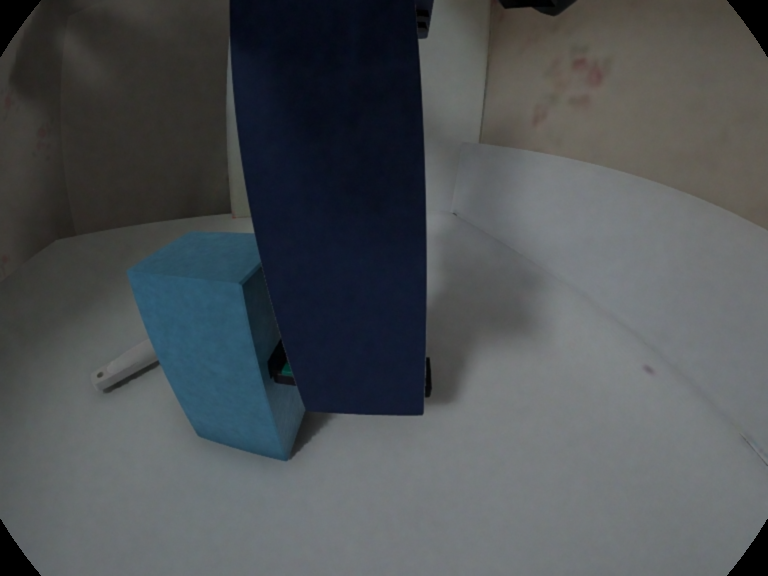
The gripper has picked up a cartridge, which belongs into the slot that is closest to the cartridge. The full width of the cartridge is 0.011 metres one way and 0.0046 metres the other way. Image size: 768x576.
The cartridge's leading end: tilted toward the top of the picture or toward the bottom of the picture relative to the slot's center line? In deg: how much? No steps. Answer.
Down, 2 degrees

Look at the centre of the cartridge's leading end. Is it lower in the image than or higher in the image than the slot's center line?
Lower

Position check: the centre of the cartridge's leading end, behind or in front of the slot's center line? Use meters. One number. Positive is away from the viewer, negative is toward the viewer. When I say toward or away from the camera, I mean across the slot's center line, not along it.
0.0013

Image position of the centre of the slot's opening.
(277, 355)

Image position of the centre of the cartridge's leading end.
(279, 363)

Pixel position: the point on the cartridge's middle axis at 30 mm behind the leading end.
(396, 375)

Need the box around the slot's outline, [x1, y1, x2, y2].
[267, 335, 286, 378]

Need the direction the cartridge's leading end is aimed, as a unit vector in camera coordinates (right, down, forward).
[-1.00, -0.06, 0.06]

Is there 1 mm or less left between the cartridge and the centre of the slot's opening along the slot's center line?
Yes

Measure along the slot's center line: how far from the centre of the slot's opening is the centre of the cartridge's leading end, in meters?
0.0003 m

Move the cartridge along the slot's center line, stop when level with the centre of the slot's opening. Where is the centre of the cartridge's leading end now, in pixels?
(278, 363)
